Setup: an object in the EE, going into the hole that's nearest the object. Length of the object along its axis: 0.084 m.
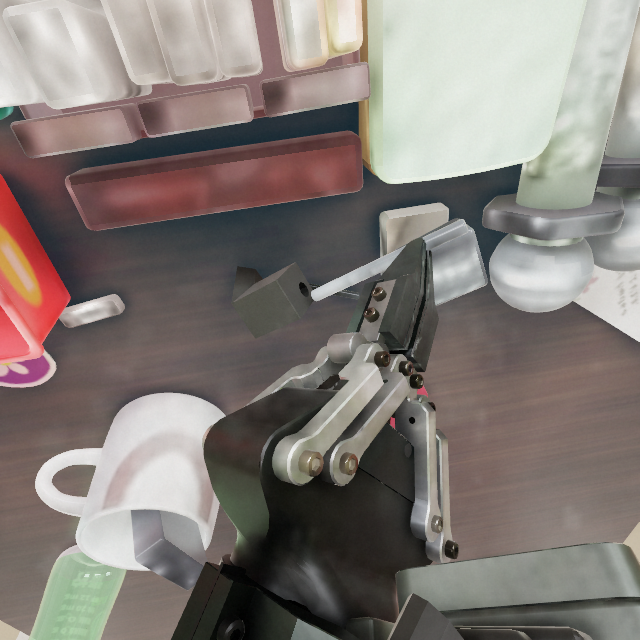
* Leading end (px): (314, 296)
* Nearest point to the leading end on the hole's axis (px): (309, 287)
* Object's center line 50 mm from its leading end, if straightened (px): (396, 257)
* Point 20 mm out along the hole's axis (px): (333, 275)
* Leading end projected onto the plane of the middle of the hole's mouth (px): (308, 298)
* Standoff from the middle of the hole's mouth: 3.7 mm
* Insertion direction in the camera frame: [-0.81, 0.34, 0.47]
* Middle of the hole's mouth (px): (304, 289)
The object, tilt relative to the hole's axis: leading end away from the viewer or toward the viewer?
Away
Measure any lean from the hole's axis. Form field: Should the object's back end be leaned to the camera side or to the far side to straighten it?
The back end should be leaned 5° to the far side.
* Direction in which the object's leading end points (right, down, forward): [-0.78, 0.32, 0.54]
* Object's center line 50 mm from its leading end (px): (394, 258)
